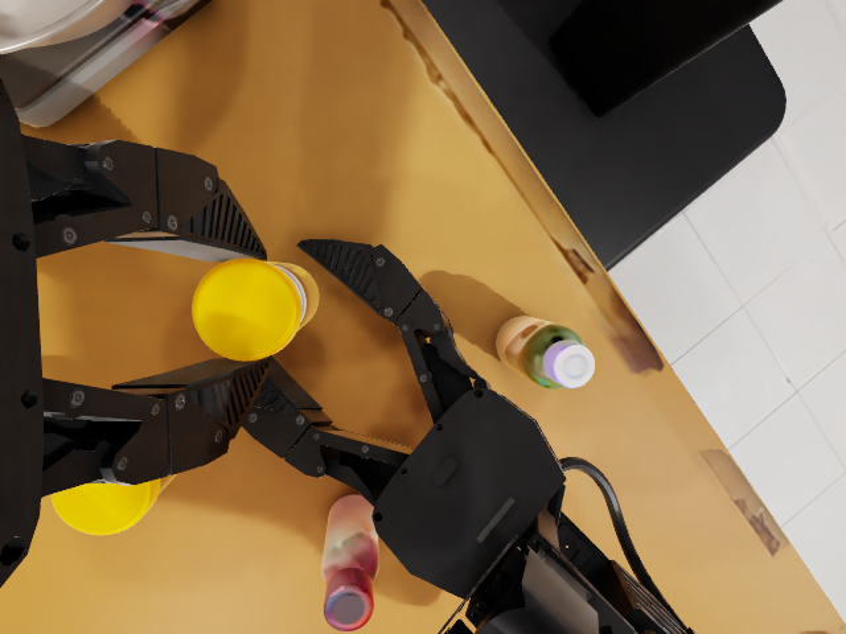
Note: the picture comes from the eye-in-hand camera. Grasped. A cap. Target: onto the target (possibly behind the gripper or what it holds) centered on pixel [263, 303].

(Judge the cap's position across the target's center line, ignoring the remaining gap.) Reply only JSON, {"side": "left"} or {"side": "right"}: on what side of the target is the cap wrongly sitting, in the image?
{"side": "left"}
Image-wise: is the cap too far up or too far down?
Too far down
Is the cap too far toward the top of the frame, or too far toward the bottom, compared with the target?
Too far toward the bottom
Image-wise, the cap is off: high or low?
Low
